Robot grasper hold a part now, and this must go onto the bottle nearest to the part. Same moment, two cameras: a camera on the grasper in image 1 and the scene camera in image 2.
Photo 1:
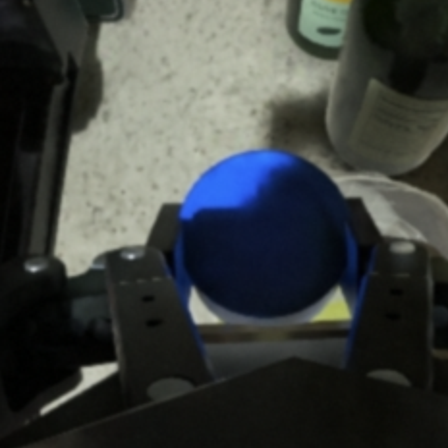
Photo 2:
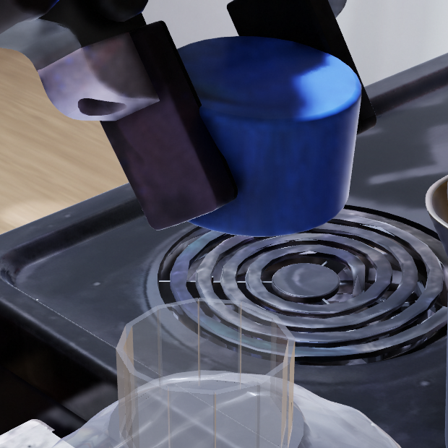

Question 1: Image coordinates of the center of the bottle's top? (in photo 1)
(345, 236)
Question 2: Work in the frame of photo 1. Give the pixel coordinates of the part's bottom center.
(265, 258)
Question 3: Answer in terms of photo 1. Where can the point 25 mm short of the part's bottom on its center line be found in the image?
(266, 231)
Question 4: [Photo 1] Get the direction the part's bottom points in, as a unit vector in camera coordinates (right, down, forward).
[-0.04, 0.36, 0.93]
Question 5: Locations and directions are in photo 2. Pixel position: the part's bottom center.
(249, 188)
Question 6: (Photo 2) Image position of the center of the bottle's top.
(206, 343)
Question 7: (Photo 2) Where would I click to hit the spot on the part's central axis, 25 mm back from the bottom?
(258, 80)
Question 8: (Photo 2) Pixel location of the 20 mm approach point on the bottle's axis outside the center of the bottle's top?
(205, 258)
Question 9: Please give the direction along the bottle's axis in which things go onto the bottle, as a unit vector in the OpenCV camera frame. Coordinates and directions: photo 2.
[-0.03, 0.86, 0.50]
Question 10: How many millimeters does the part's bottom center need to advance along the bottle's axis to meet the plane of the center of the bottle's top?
22.2 mm
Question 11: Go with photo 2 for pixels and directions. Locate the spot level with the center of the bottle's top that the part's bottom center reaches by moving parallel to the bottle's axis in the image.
(248, 279)
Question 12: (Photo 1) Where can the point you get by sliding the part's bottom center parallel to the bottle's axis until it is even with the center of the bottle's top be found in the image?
(264, 272)
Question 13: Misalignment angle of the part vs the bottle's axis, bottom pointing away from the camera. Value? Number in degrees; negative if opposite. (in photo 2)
2
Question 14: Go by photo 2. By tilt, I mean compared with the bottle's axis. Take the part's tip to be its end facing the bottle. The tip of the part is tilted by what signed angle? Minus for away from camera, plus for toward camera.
-2°
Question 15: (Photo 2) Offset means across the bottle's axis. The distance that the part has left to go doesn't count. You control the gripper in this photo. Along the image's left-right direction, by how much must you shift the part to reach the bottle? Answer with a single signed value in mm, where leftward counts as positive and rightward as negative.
+8.9 mm
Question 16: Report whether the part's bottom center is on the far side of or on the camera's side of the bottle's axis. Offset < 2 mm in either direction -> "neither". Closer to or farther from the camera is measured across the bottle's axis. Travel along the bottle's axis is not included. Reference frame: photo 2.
far side
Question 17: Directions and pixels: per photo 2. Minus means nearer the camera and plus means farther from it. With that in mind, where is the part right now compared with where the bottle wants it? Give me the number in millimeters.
+26.2 mm
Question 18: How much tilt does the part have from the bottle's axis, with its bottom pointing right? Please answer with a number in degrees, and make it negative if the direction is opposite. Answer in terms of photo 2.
-3
